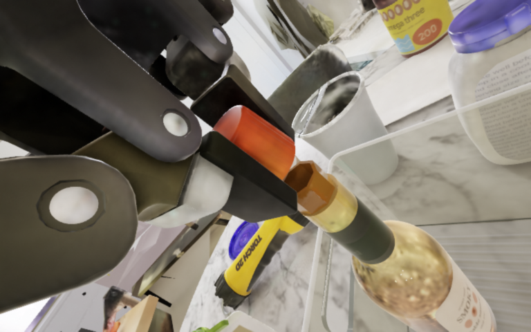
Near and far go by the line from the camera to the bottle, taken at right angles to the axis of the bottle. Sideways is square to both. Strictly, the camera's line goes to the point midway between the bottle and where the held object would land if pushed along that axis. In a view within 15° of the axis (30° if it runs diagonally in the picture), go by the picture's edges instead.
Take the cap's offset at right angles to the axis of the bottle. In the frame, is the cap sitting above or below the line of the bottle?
Below
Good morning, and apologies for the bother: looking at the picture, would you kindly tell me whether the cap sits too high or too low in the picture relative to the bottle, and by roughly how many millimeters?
Too low, by 2 mm
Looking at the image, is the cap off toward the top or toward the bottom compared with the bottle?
It's off toward the bottom of the image.
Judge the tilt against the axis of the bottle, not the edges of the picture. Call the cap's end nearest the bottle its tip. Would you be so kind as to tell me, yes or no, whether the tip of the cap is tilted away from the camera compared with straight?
Yes
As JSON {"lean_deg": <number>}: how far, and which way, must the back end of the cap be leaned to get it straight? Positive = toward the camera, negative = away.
{"lean_deg": -8}
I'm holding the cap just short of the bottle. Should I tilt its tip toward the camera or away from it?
Toward the camera.
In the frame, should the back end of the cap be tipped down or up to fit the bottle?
up
